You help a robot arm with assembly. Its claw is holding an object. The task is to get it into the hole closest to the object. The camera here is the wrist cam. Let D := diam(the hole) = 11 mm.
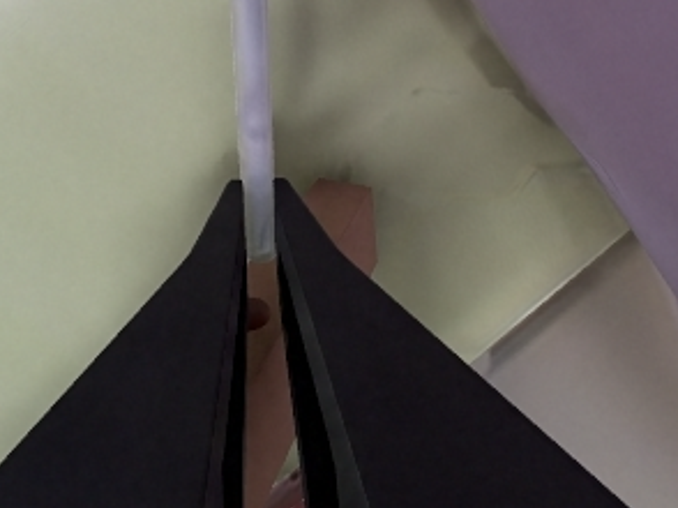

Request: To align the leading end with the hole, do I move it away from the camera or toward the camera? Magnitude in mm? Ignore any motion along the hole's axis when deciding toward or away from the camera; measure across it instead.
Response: away, 0.6 mm

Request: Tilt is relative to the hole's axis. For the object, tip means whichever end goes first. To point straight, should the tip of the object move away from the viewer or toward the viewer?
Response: toward

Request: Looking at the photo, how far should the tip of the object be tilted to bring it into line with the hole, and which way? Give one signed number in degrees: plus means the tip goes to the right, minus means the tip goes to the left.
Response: 3°

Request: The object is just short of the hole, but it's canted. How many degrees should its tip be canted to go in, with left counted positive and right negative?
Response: -3°
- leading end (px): (260, 255)
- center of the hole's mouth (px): (248, 313)
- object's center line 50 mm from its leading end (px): (251, 53)
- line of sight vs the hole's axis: 50°
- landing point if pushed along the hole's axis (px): (267, 313)
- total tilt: 8°
